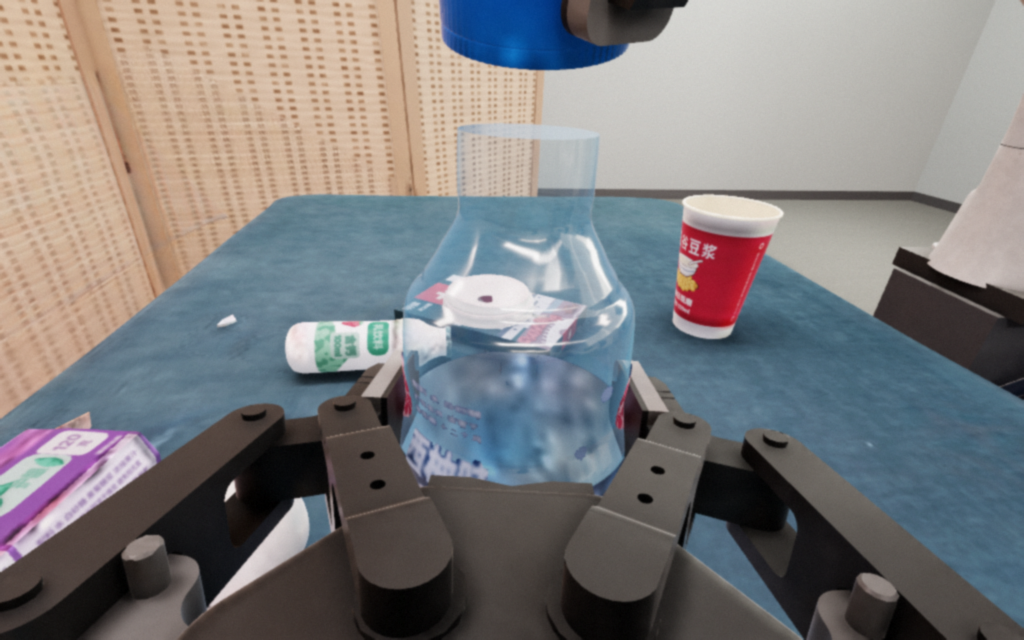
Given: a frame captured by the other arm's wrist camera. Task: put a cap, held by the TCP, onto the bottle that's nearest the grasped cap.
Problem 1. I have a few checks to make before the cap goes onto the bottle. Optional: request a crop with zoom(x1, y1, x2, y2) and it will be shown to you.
zoom(400, 0, 680, 280)
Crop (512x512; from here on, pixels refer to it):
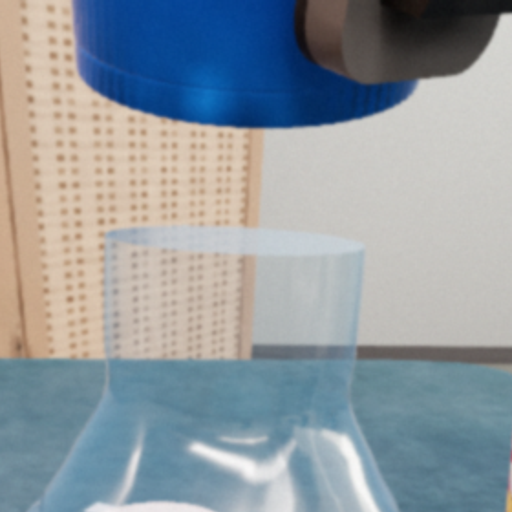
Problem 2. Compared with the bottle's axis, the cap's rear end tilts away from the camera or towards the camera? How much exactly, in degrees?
towards, 19°
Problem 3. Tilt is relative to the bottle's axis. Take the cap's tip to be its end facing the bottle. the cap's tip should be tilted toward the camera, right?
yes
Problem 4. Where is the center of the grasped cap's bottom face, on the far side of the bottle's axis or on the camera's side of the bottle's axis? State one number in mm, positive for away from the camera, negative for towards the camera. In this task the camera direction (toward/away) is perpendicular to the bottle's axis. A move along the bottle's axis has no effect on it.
0.3
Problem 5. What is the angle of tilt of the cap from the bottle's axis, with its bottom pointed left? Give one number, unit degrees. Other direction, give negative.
0
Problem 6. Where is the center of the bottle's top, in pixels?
(235, 237)
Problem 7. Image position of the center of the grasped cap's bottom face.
(247, 67)
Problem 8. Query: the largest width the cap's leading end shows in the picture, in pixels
342 px
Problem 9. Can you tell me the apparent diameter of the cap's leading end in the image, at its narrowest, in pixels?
109 px
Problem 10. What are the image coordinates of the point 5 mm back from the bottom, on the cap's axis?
(250, 18)
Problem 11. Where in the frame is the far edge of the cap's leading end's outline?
(249, 20)
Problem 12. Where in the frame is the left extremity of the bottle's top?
(104, 231)
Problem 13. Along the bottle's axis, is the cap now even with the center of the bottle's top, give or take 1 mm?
no
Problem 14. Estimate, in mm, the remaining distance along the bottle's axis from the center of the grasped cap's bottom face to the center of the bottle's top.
19.0 mm
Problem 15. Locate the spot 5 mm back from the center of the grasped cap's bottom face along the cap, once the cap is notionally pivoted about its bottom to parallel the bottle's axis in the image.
(250, 17)
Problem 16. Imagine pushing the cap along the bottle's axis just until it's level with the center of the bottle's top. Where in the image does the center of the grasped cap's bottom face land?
(239, 237)
